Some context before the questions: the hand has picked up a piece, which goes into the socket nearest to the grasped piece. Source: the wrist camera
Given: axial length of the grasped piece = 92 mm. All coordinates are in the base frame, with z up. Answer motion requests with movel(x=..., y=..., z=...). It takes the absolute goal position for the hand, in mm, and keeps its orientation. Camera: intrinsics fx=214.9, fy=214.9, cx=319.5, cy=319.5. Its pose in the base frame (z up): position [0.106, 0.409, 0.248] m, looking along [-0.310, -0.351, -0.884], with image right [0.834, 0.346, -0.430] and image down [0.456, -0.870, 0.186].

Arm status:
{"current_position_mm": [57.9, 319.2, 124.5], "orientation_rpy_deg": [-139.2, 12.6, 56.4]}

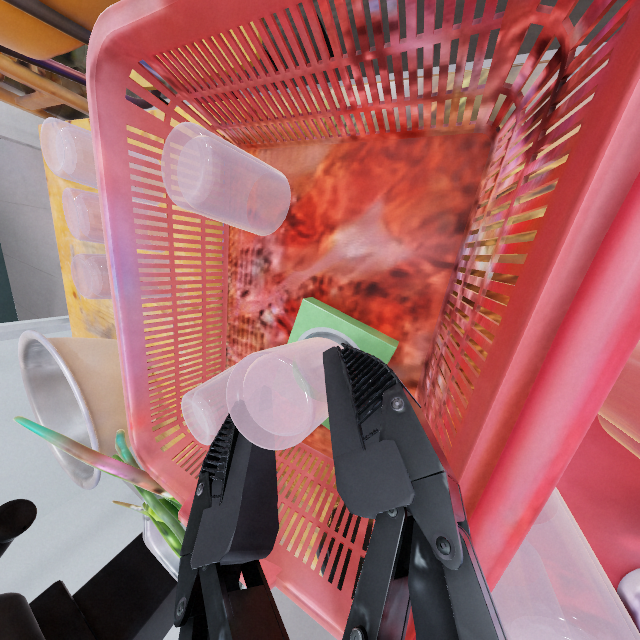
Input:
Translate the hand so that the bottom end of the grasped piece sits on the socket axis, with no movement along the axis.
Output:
movel(x=57.1, y=319.0, z=124.5)
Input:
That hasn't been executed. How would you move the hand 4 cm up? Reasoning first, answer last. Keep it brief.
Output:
Now at [57.9, 319.2, 124.5]
Move by [0.0, 0.0, 40.0]
x: 57.9 + 0.0 = 57.9
y: 319.2 + 0.0 = 319.2
z: 124.5 + 40.0 = 164.5
Answer: movel(x=57.9, y=319.2, z=164.5)
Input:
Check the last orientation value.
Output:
[-139.2, 12.6, 56.4]
